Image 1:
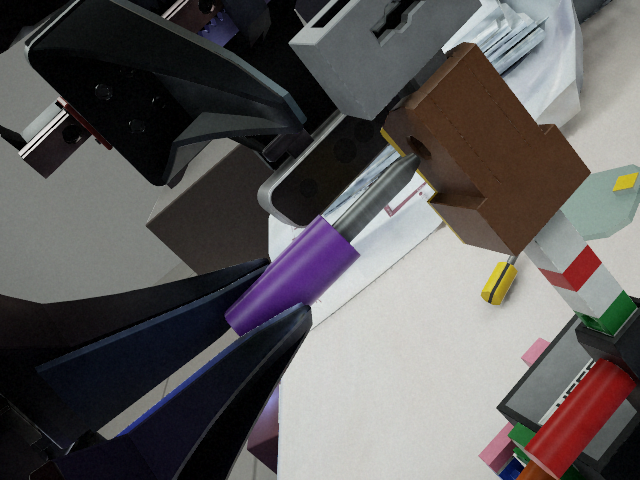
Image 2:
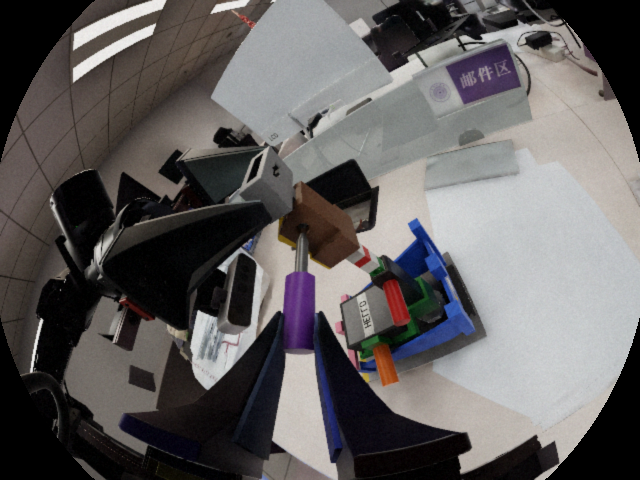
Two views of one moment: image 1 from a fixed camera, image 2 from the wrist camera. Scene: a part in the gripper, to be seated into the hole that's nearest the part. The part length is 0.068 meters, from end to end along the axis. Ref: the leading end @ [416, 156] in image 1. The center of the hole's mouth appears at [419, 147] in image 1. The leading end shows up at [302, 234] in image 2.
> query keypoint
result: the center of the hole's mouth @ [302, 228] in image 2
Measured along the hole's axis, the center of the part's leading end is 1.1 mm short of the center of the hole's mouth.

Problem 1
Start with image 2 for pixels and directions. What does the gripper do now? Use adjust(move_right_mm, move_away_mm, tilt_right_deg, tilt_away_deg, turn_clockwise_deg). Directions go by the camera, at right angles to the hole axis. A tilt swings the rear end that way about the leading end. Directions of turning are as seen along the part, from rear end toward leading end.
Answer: adjust(0.3, -3.5, 5, -7, 0)
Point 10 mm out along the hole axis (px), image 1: [394, 174]
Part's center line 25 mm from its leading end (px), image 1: [353, 221]
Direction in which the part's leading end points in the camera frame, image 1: [0.70, -0.71, -0.01]
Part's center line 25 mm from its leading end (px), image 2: [301, 270]
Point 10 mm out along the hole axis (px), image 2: [303, 240]
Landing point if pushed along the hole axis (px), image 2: [302, 233]
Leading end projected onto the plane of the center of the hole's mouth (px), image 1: [419, 153]
